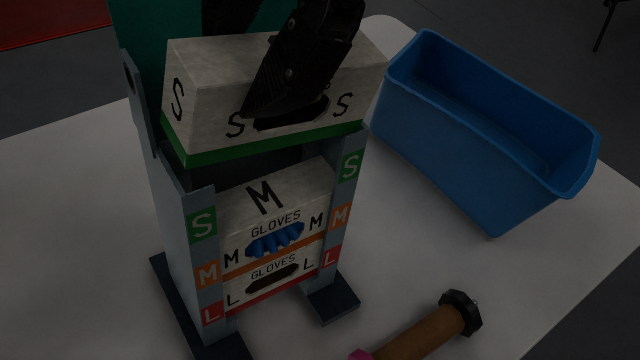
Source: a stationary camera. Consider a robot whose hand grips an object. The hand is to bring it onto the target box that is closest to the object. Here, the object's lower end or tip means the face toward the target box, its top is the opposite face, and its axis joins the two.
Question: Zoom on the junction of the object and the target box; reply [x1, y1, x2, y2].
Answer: [90, 50, 370, 330]
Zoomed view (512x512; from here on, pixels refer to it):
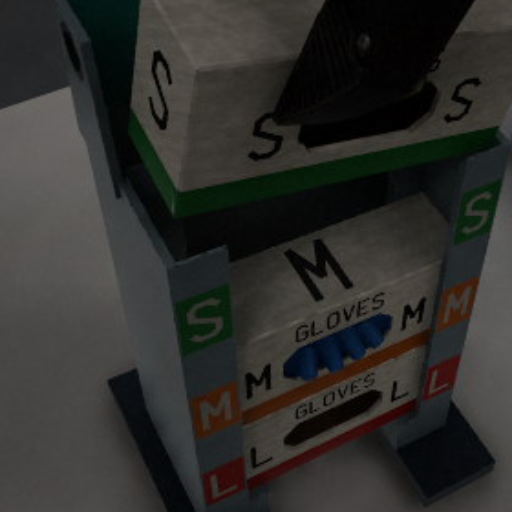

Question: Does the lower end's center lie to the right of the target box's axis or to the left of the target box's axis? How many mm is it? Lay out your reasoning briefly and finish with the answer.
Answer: Lower end at (322, 141), target box at (318, 269)
Gap along the axis ≈ 77.2 mm
Pushed straight on, it lands at (318, 268)
Its miss has a component of 0.4 px to the right
Scale that way ≈ 2.21 px/mm
Offset = 0.4 / 2.21 = 0.2 mm
Answer: Right, 0.2 mm

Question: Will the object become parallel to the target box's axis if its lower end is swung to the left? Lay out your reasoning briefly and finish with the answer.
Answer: Lower end at (322, 141)
10 mm back along its center line: (328, 123)
If it were straight, that would be at (323, 122)
The difference has a component of 5.1 px to the right
At about 2.62 px/mm, that's 5.1 / 2.62 = 1.9 mm
Its top leans asin(1.9 / 10) = 11° that way, so its lower end points to the left
Answer: No

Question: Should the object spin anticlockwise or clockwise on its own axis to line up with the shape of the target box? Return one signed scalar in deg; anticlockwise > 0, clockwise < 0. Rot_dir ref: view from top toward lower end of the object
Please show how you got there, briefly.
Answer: Across its lower end, its midline runs from (149, 175) to (462, 114)
Matched to the target box, that would run from (149, 175) to (463, 115)
So it's rolled about 0°
Answer: 0

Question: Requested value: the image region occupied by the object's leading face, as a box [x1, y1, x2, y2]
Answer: [126, 81, 490, 220]

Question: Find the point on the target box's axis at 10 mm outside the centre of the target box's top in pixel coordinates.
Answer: (318, 255)

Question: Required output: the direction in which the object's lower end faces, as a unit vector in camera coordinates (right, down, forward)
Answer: [-0.29, 0.65, 0.70]
